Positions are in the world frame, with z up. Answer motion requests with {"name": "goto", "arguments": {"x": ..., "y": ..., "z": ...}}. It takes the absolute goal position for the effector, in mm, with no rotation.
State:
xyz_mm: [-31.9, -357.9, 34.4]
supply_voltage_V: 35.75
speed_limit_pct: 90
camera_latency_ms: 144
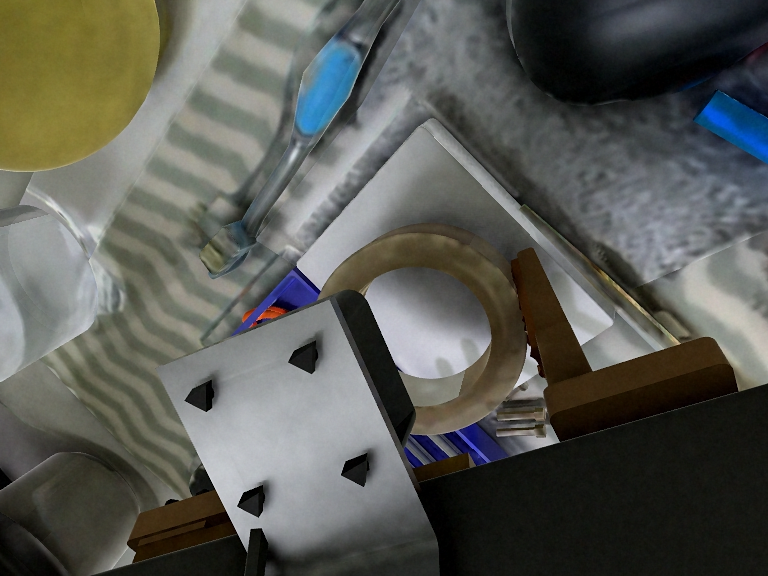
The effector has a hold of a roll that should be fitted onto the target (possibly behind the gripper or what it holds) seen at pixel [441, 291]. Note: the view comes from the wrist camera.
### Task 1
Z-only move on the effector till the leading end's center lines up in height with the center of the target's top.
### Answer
{"name": "goto", "arguments": {"x": -31.9, "y": -357.9, "z": 19.5}}
